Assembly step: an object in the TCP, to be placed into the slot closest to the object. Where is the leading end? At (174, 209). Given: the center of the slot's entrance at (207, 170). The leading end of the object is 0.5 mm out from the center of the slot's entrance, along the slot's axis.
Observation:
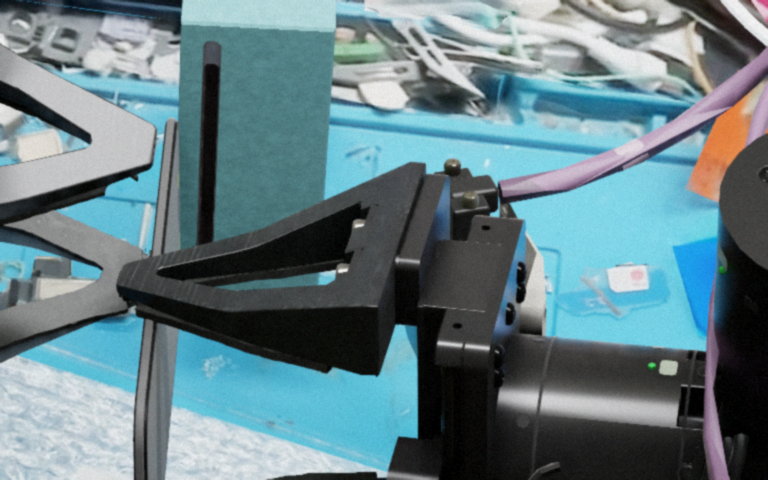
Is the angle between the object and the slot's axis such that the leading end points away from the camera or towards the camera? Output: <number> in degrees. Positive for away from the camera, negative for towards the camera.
1

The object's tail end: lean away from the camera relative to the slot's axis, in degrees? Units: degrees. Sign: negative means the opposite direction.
-1

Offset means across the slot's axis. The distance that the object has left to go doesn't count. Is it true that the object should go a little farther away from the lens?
No

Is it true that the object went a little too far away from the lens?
Yes

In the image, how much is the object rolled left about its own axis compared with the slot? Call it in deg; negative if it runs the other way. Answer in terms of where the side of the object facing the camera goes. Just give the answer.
2
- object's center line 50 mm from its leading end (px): (164, 309)
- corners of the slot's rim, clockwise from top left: (204, 63), (219, 64), (211, 272), (196, 271)
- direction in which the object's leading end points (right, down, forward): [-0.01, -0.57, 0.82]
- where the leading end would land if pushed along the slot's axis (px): (174, 208)
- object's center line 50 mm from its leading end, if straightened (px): (165, 311)

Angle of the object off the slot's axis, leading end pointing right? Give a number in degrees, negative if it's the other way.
1

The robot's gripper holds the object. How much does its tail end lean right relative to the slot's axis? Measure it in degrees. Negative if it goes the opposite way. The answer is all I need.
-1
